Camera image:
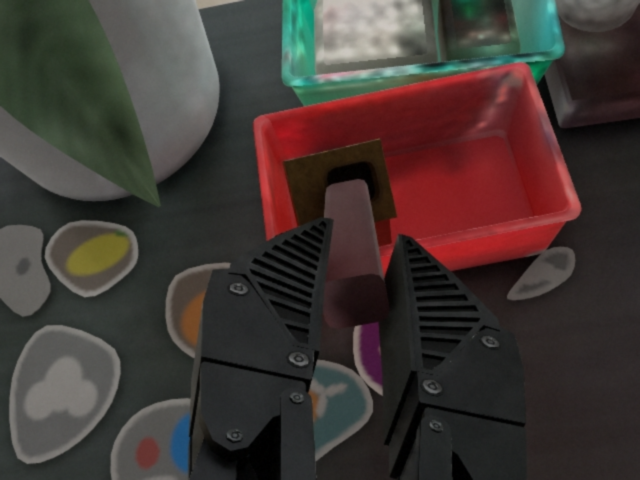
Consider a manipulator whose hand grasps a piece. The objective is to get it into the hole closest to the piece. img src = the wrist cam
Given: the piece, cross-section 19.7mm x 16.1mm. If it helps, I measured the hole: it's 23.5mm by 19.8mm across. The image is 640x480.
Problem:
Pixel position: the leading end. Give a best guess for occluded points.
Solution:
(348, 197)

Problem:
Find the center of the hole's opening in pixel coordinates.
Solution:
(353, 185)

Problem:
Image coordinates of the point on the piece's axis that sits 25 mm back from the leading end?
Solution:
(349, 214)

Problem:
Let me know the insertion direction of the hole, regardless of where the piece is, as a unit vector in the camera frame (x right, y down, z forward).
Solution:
[-0.11, -0.10, 0.99]

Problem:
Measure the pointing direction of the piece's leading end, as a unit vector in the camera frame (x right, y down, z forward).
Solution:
[0.03, -0.34, 0.94]

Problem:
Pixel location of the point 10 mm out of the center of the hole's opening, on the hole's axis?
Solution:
(357, 185)

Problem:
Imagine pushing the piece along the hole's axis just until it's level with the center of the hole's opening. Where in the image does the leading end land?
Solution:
(346, 197)

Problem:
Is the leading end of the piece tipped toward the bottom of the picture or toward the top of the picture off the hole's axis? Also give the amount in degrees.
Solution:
14 deg up

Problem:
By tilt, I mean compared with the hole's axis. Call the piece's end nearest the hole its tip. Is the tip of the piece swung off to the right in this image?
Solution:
Yes.

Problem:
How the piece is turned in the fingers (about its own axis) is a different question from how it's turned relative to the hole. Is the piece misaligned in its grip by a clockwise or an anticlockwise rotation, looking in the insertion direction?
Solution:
Anticlockwise

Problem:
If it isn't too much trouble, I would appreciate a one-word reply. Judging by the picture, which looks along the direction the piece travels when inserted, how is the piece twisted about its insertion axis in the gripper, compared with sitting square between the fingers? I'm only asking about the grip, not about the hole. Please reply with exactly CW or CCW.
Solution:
CCW

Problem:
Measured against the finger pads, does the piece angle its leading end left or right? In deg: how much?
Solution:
0 deg

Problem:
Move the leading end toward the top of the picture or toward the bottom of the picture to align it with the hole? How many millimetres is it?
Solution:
5.9 mm up

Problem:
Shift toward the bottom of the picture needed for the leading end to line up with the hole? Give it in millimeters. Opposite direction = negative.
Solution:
-5.9
